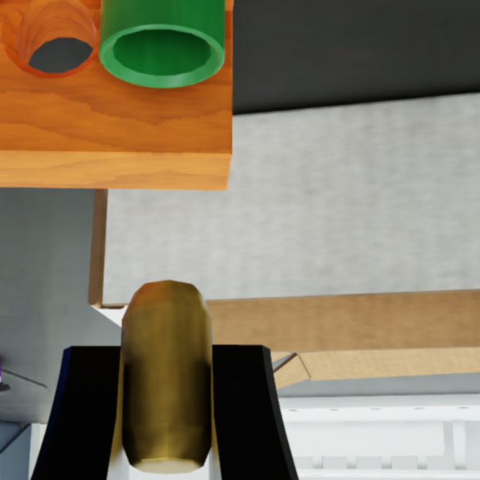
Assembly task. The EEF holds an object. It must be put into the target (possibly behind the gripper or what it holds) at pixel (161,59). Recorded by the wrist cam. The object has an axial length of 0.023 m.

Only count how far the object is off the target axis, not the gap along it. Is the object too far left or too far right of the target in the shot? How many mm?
Right, 2 mm
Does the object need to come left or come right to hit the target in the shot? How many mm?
Left, 2 mm
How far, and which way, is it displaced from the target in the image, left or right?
2 mm right
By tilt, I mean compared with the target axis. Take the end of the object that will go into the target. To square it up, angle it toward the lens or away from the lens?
Toward the lens
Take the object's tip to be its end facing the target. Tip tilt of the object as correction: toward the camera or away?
As correction, the tip should be tilted 9° toward the camera.
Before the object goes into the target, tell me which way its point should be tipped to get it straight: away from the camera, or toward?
Toward
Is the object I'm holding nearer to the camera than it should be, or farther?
It's nearer than it should be.
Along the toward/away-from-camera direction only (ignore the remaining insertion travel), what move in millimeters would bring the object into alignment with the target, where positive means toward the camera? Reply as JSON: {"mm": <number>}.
{"mm": -2}
